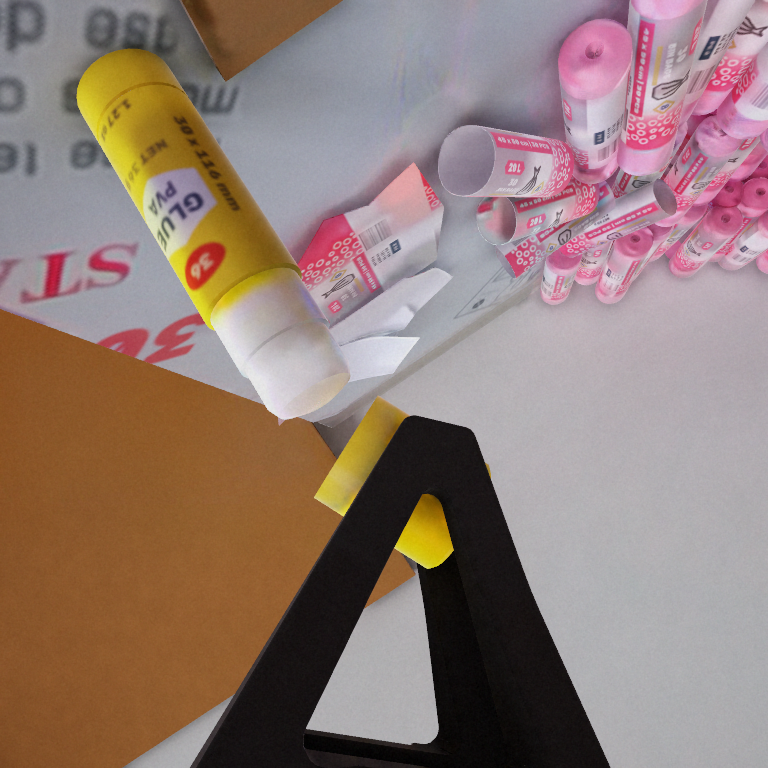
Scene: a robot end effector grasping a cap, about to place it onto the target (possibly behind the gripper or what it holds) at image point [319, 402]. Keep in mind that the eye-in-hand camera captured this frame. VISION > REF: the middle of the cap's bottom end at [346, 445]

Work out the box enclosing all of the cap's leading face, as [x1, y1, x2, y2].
[313, 395, 377, 497]
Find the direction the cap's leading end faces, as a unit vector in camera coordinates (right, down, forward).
[-0.85, -0.53, 0.01]
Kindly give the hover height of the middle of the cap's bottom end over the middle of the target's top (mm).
11.5 mm
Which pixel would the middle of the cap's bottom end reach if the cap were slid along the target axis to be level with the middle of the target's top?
[318, 402]
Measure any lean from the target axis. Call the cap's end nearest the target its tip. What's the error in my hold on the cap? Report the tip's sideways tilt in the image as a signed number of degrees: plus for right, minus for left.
-26°
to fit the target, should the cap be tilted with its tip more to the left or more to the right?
right
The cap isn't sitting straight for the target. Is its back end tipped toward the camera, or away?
Away
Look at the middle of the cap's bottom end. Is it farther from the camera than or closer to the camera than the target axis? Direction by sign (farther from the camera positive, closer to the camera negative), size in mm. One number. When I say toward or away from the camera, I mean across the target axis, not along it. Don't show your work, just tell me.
-0.1
